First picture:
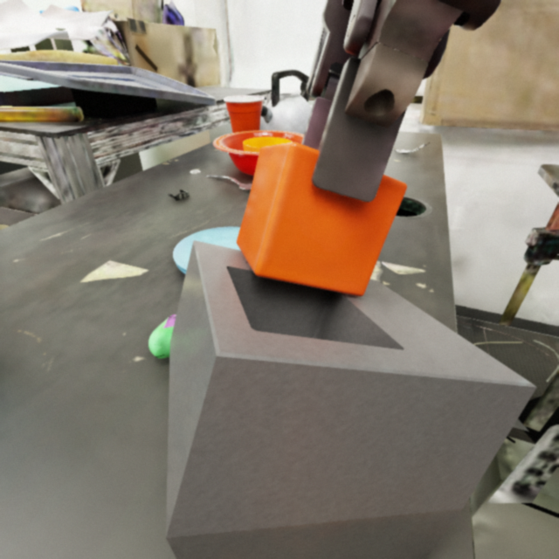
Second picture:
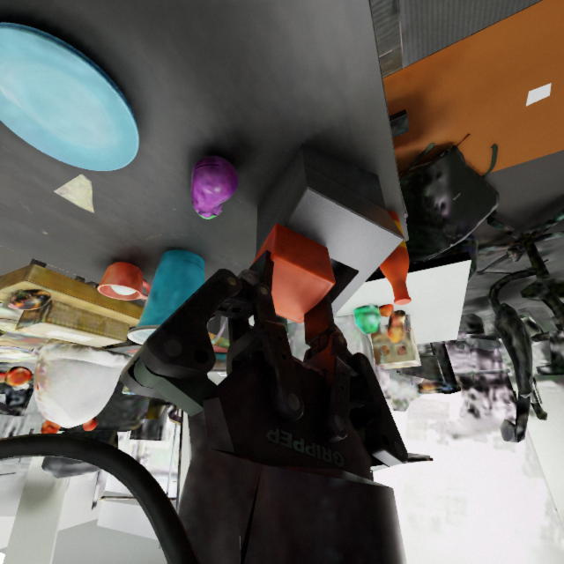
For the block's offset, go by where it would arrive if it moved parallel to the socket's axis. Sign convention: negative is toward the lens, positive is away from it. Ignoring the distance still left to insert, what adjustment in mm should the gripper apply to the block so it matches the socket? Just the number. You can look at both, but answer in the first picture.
-38
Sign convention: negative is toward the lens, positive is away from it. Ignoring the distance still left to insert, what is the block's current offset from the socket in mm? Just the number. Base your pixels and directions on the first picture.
38
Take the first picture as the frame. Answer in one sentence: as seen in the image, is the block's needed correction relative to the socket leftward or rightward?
Its needed correction is rightward.
